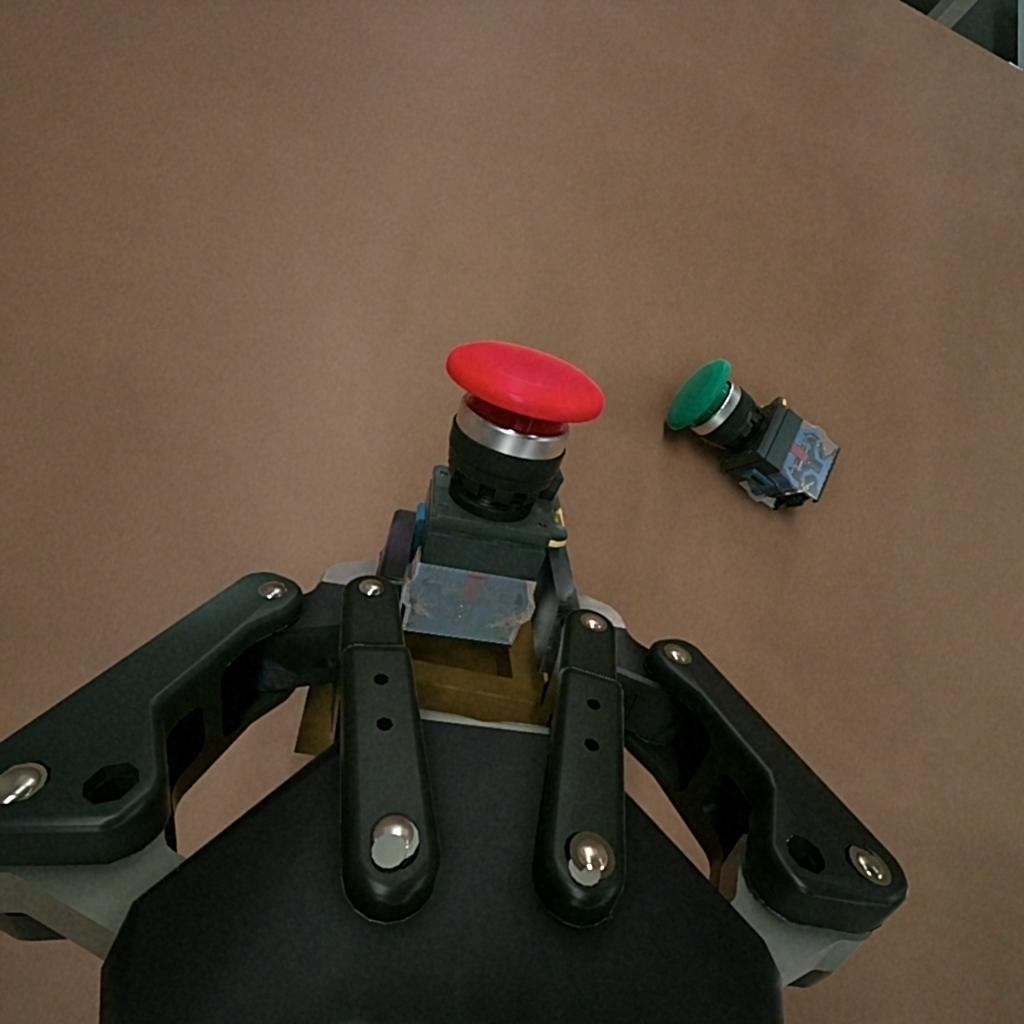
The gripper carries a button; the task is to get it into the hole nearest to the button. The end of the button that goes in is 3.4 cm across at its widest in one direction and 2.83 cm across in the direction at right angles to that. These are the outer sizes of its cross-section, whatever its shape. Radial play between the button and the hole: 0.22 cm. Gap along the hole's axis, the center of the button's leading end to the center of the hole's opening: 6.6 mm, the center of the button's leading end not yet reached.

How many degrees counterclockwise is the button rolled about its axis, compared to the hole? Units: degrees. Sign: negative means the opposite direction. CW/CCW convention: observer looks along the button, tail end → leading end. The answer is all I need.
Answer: 3

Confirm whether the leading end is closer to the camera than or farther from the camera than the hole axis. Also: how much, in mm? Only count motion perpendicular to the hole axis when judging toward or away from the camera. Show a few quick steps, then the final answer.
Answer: Leading end at (455, 610), hole at (448, 632)
Gap along the axis ≈ 6.6 mm
Pushed straight in, it lands at (449, 628)
Its miss has a component of 4.6 px farther from the camera
Scale that way ≈ 1.8 px/mm
Offset = 4.6 / 1.8 = 2.6 mm
Final answer: 2.6 mm farther

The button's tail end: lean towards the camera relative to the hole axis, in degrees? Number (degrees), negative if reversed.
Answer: 10

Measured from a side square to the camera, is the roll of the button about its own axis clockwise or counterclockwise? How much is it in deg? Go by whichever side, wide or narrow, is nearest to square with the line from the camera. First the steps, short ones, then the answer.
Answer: Across its leading end, its midline runs from (403, 602) to (505, 618)
Square to the camera, that would run from (405, 595) to (505, 625)
So it's rolled about 12° counterclockwise
Final answer: 12° counterclockwise

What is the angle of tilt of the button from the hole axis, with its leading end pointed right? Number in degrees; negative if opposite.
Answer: 0

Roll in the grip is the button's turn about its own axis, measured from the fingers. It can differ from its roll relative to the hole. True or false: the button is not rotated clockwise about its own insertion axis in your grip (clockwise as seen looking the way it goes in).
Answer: True

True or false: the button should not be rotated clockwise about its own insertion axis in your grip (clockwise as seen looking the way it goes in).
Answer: False
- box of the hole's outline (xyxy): [379, 592, 513, 678]
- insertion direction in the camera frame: [-0.30, 0.90, 0.33]
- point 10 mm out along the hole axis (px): (457, 605)
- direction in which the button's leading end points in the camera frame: [-0.28, 0.83, 0.49]
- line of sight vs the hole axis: 57°
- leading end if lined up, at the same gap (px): (454, 614)
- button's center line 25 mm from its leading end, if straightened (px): (478, 539)
